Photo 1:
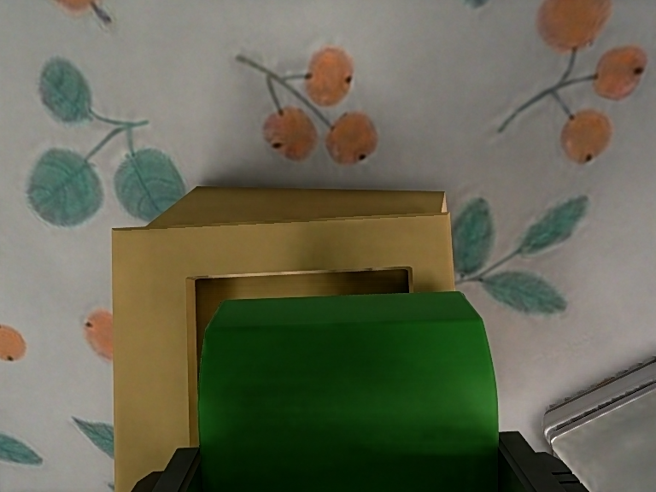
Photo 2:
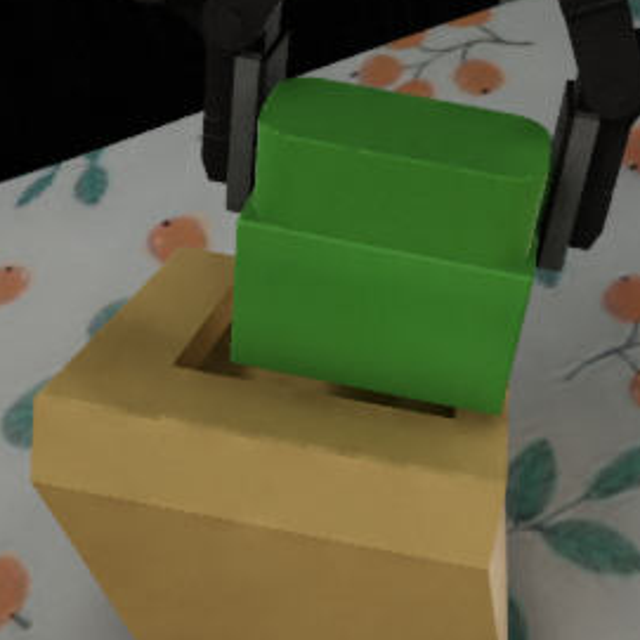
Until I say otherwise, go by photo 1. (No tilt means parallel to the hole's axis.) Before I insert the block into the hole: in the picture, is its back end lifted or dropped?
Dropped
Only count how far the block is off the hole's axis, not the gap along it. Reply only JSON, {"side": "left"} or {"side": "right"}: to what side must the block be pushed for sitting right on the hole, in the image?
{"side": "left"}
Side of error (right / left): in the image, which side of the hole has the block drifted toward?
Right
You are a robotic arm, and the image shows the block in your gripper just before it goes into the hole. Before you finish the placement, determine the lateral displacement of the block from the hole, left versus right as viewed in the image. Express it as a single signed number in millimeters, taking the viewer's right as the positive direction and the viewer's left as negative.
+12.0 mm
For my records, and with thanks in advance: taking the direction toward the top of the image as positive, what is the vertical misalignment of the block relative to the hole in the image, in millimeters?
-4.3 mm
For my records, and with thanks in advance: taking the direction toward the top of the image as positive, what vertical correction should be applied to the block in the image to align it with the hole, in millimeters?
+4.3 mm
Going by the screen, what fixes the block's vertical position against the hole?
Bring it higher
